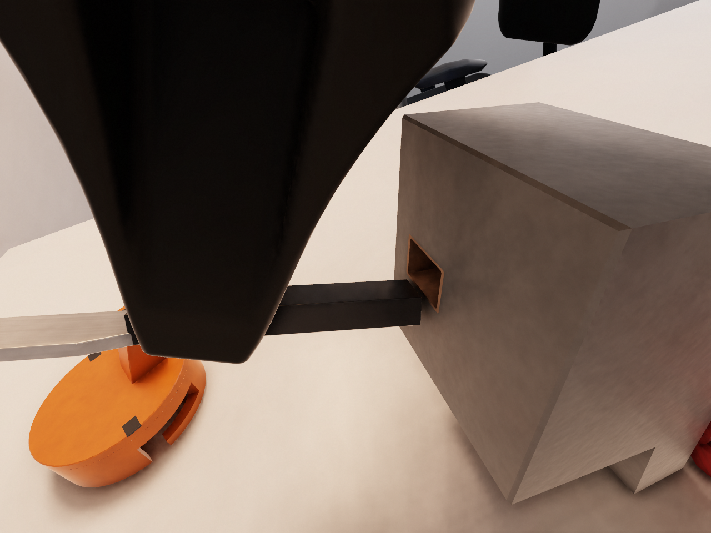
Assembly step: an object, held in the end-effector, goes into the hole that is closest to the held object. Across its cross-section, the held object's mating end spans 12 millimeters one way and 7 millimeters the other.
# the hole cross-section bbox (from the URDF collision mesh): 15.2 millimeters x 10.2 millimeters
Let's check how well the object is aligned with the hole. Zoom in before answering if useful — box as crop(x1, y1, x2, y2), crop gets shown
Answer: crop(210, 160, 500, 450)
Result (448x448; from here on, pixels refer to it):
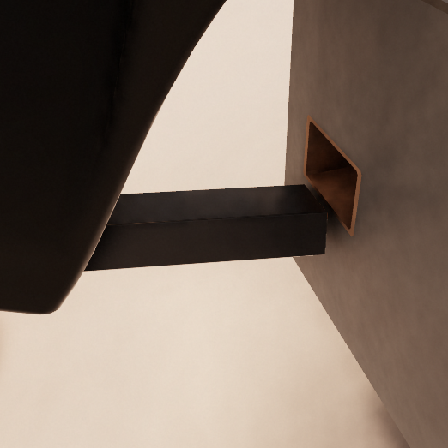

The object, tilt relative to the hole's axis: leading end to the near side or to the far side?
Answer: near side

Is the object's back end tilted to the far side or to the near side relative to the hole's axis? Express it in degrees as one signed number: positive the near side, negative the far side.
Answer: -5.6

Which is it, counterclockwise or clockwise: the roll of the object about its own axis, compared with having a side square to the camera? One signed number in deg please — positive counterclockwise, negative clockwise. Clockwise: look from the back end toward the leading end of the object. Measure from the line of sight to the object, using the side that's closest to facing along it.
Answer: -24.1

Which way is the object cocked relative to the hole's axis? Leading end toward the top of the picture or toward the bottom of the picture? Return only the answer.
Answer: down

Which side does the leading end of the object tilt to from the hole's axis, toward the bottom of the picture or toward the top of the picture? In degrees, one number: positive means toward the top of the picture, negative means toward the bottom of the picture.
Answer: -8.7

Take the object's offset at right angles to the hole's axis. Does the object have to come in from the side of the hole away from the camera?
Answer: Yes

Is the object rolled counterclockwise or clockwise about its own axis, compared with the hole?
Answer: counterclockwise
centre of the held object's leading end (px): x=315, y=217
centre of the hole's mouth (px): x=329, y=173
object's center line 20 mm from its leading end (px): x=186, y=225
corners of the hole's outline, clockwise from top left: x=309, y=119, x=358, y=172, x=350, y=231, x=305, y=174
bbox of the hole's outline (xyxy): [305, 119, 358, 231]
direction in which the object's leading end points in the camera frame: [0.99, -0.05, 0.14]
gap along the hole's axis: 1.7 mm
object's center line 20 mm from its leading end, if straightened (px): x=190, y=245
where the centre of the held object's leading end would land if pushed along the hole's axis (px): x=324, y=215
